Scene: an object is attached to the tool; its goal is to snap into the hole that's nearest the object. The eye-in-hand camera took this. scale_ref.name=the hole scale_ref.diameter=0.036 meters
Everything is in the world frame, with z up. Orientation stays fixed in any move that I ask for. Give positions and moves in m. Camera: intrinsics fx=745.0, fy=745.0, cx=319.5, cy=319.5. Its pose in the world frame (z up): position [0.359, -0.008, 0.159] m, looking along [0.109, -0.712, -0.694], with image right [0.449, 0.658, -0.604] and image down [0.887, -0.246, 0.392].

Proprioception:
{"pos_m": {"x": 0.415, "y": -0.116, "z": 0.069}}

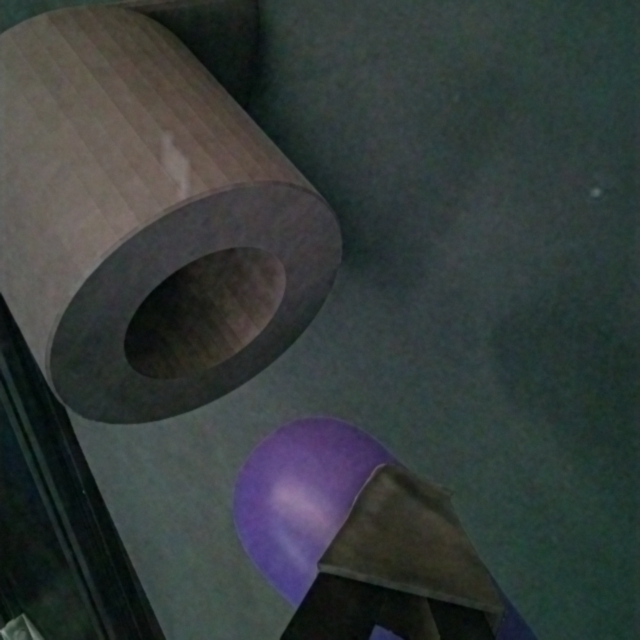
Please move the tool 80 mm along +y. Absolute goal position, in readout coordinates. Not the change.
{"x": 0.415, "y": -0.036, "z": 0.069}
